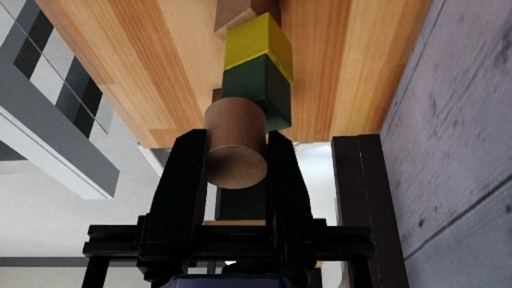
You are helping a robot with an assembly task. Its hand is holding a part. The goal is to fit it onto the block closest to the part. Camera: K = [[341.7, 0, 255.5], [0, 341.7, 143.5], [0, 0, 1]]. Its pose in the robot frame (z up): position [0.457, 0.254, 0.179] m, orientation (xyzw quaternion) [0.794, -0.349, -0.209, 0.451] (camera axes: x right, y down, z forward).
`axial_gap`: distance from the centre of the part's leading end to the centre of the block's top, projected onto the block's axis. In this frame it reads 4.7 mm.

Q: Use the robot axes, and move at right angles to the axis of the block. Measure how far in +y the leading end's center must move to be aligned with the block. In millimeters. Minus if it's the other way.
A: -13
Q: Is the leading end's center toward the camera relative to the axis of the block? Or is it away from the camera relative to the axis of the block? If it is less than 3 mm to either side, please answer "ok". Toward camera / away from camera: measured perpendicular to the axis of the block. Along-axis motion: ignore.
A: Toward
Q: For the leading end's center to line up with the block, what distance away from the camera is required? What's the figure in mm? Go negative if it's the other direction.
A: 7
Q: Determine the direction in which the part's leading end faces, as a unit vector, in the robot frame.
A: [-0.18, -0.11, -0.98]
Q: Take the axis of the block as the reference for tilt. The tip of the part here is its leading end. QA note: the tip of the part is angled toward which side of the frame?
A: Left
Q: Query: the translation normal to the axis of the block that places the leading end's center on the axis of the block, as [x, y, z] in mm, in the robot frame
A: [0.8, -12.6, 0.0]
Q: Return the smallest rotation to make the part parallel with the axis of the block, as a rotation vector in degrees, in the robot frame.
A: [6, -10, 0]
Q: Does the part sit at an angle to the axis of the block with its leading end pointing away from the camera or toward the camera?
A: Away
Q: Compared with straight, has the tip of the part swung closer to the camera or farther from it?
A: farther
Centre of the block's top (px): (256, 121)
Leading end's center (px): (234, 120)
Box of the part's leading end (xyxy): [203, 96, 265, 141]
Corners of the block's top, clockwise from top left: (217, 115), (265, 98), (293, 128), (248, 141)
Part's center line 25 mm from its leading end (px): (233, 162)
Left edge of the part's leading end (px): (203, 119)
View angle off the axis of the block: 56 deg
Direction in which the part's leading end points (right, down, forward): [-0.02, -0.74, 0.67]
